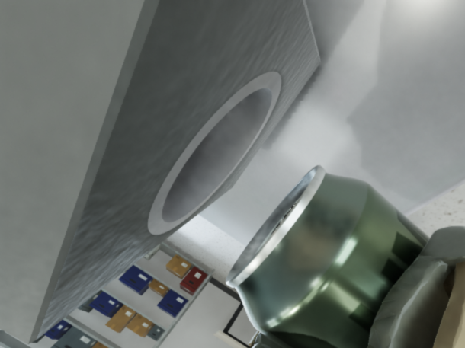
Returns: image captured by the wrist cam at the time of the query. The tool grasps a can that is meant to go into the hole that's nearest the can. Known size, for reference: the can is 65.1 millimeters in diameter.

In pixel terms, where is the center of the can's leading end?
(271, 221)
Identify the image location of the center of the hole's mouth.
(222, 159)
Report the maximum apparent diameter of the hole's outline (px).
169
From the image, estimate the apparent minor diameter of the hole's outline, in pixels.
41
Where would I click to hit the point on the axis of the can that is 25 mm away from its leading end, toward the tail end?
(322, 261)
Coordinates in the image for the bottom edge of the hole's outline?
(171, 222)
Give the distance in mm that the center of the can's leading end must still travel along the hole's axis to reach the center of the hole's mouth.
32.0 mm
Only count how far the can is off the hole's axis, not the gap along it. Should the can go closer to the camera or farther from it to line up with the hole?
Farther
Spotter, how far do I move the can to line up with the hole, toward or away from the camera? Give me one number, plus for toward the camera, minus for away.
-22.8 mm
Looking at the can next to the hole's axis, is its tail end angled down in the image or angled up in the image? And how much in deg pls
0 degrees
